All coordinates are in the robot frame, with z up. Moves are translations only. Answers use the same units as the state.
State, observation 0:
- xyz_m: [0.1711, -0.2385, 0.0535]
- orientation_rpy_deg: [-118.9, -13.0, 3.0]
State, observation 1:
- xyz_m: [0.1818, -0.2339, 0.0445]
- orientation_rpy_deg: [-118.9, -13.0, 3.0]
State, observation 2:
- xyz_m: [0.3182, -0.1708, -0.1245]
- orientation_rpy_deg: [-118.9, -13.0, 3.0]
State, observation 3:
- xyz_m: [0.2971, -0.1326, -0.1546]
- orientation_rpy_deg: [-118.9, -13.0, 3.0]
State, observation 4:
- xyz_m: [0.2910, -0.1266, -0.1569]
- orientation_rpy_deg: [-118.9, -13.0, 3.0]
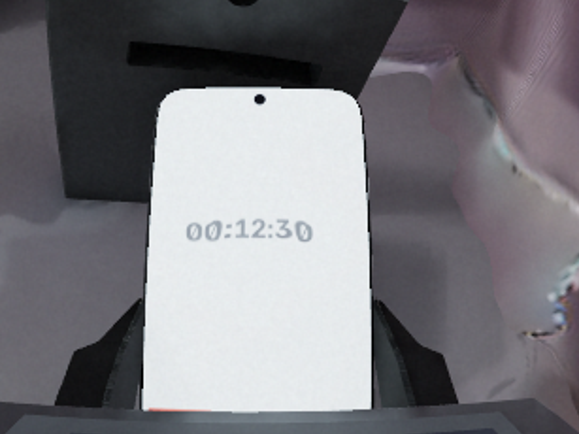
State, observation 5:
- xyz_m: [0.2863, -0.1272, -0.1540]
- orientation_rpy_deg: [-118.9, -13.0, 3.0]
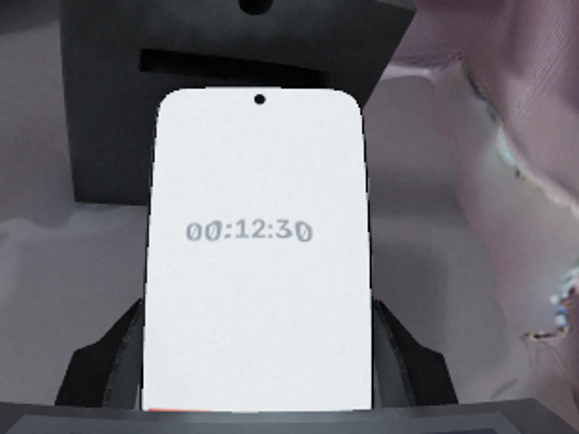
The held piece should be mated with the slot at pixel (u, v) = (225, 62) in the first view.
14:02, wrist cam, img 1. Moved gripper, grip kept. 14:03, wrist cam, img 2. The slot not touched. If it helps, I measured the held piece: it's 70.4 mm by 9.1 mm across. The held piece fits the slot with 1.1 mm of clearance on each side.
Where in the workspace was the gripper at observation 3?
[0.2971, -0.1326, -0.1546]
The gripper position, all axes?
[0.2863, -0.1272, -0.1540]
